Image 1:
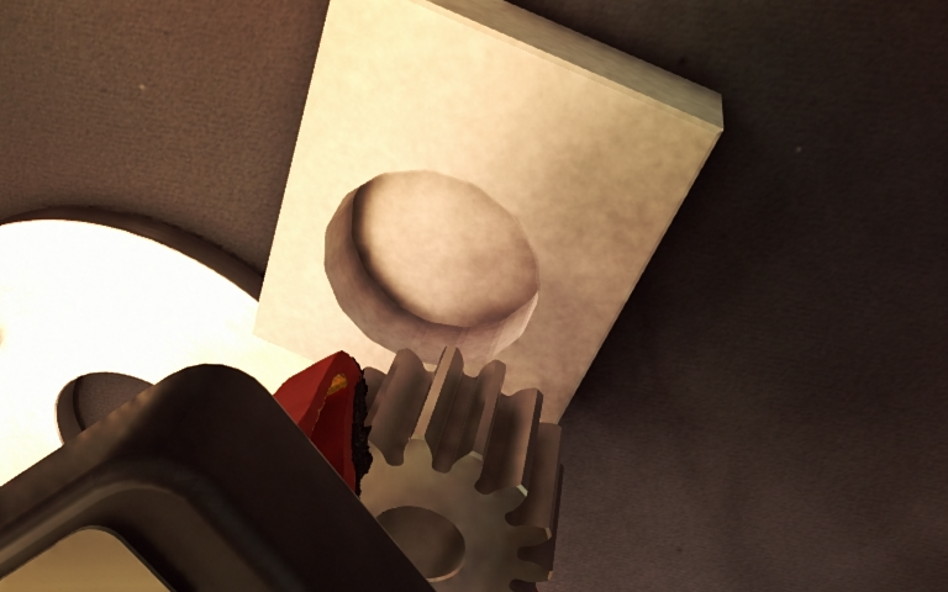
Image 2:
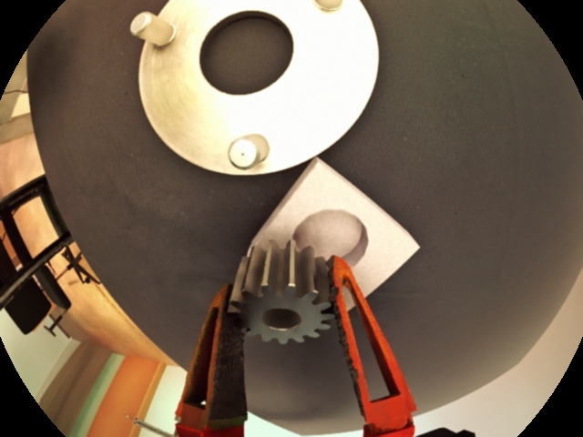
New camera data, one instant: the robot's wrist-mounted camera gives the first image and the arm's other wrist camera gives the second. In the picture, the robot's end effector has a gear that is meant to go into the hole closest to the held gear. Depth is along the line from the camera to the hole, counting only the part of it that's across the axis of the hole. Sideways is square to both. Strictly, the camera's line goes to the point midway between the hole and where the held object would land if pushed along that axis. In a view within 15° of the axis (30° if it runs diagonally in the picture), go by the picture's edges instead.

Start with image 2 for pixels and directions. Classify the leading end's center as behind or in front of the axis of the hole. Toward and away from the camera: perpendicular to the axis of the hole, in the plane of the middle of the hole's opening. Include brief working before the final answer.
Image 2: leading end at (283, 275), hole at (330, 245)
Image 1: leading end at (449, 443), hole at (428, 274)
Let g be the gap along the axis, d the offset away from image 2's camera, and s the offset to the right in image 2
s ≈ -24.2 mm
In image 2 it looks 9.6 mm out along the axis: 0.55 g + 0.82 d + 0.15 s = 9.6
In image 1 it looks 24.9 mm out along the axis: 0.55 g - 0.61 d - 0.56 s = 24.9
Solving: g = 22.1 mm, d = 1.3 mm
Answer: Behind
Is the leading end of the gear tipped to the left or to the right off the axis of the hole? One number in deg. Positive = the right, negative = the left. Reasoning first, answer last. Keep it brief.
Leading end at (283, 275)
20 mm back along its center line: (281, 309)
If it were straight, that would be at (279, 306)
The difference has a component of 1.3 px to the right
At about 2.47 px/mm, that's 1.3 / 2.47 = 0.5 mm
Its rear end leans asin(0.5 / 20) = 1° that way, so its leading end points to the left
Answer: -1
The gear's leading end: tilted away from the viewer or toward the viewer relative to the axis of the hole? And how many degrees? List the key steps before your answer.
If it were straight, the gear would be seen about 41° from end-on
It's seen about 45° from end-on
Its rear end leans 45 - 41 = 4° away from the viewer, so its leading end points toward the viewer
Answer: Toward, 4 degrees
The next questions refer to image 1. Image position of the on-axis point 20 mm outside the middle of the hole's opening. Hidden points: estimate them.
(396, 329)
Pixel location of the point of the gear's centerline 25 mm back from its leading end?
(417, 542)
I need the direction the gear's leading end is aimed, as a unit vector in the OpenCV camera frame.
[0.17, -0.46, 0.87]
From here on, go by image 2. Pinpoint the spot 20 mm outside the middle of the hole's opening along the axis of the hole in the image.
(334, 267)
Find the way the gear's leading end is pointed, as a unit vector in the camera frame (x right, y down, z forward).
[0.01, -0.49, 0.87]
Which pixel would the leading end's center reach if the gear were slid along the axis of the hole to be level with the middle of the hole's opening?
(286, 249)
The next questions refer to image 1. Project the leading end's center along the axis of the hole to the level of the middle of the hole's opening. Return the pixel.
(476, 373)
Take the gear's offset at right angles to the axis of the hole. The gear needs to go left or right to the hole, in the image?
Left
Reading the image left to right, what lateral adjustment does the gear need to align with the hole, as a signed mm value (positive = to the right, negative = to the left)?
-17.3 mm
